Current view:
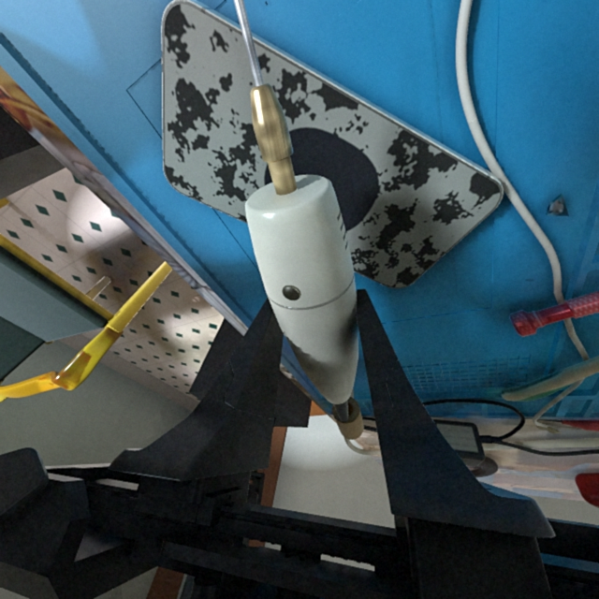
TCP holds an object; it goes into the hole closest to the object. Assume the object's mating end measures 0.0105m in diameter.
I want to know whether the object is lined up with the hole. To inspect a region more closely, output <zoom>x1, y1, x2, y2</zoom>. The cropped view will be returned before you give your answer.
<zoom>290, 360, 390, 460</zoom>
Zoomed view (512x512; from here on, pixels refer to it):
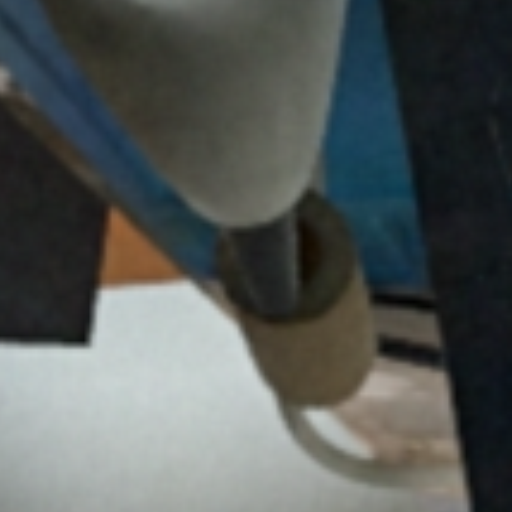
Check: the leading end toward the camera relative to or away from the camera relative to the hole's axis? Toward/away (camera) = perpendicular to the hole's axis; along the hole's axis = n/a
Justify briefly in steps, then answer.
Leading end at (276, 298), hole at (284, 251)
Gap along the axis ≈ 2.1 mm
Pushed straight in, it lands at (278, 303)
Its miss has a component of 47.8 px toward the camera
Scale that way ≈ 7.06 px/mm
Offset = 47.8 / 7.06 = 6.8 mm
So: toward
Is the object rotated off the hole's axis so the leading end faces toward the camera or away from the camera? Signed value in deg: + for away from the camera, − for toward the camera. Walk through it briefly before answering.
If it were straight, the object would be seen about 21° from end-on
It's seen about 23° from end-on
Its back end leans 23 - 21 = 2° away from the camera, so its leading end points toward the camera
So: -2
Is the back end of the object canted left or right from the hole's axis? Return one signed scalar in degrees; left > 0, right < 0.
-2
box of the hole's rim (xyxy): [245, 213, 323, 292]
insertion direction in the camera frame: [0.25, 0.69, 0.68]
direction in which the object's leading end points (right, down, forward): [0.22, 0.72, 0.65]
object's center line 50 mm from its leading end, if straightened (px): (222, 139)
